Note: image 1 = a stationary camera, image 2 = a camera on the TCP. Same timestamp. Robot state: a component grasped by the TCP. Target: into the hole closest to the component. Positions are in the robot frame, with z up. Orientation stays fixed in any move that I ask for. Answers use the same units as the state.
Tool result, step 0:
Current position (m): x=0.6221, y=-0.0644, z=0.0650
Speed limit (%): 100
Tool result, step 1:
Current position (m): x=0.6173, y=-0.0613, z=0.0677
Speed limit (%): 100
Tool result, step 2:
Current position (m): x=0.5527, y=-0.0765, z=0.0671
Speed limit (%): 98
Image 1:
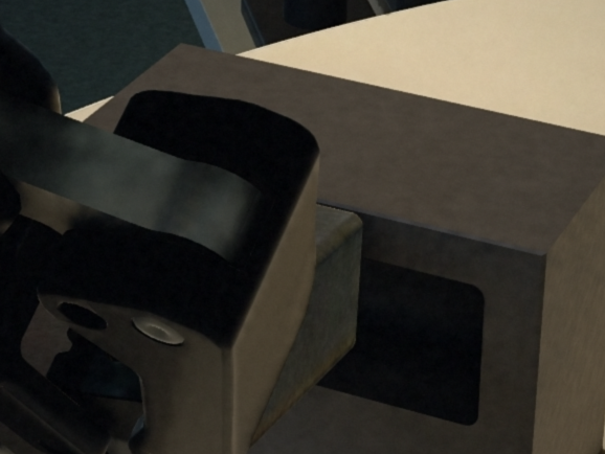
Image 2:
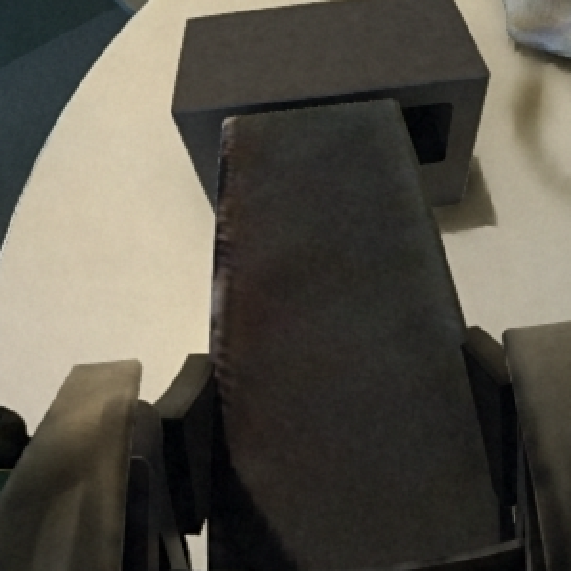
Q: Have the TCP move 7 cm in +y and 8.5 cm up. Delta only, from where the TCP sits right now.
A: x=0.0000, y=0.0700, z=0.0850
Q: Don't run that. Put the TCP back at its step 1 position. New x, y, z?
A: x=0.6173, y=-0.0613, z=0.0677
